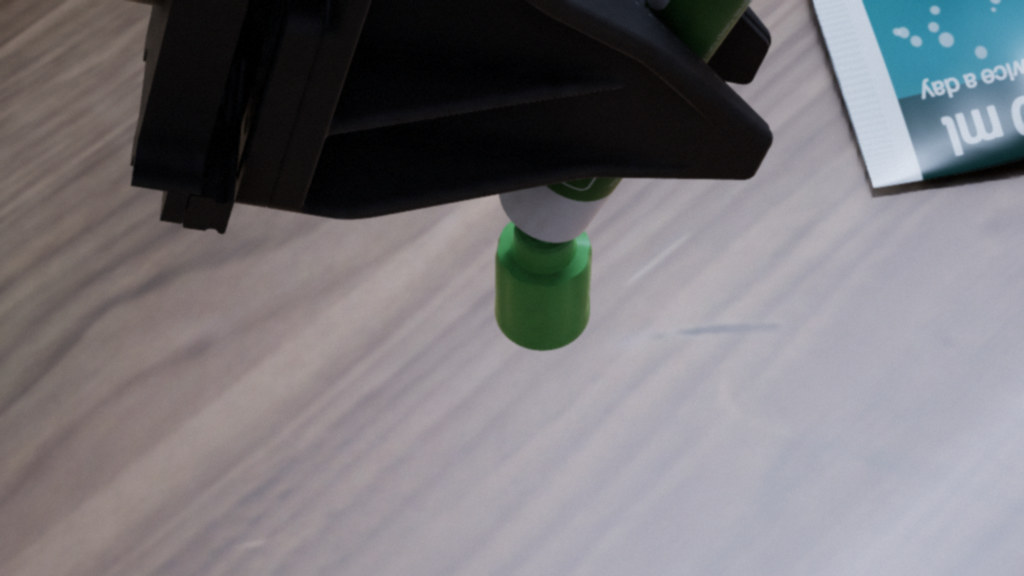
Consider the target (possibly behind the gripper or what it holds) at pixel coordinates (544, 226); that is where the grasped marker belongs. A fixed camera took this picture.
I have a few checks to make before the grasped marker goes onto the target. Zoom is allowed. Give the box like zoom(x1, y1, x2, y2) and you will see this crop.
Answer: zoom(420, 130, 590, 300)
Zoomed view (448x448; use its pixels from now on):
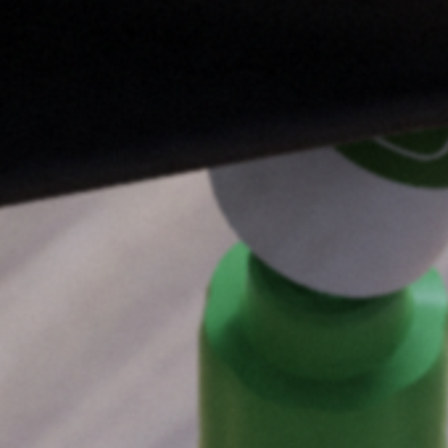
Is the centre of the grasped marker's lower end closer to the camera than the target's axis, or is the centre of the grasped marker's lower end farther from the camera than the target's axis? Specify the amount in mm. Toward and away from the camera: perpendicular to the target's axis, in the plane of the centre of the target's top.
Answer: 0.0 mm
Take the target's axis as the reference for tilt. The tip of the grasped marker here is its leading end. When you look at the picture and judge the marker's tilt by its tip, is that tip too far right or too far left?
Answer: The tip is too far left.
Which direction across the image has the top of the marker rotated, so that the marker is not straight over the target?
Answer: Right
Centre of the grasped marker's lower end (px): [327, 189]
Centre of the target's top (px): [327, 255]
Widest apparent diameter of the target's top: 160 px
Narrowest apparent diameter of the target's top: 131 px
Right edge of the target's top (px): [408, 257]
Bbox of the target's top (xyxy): [248, 190, 407, 321]
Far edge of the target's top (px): [329, 188]
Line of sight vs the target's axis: 34°
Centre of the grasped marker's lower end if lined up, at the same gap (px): [329, 188]
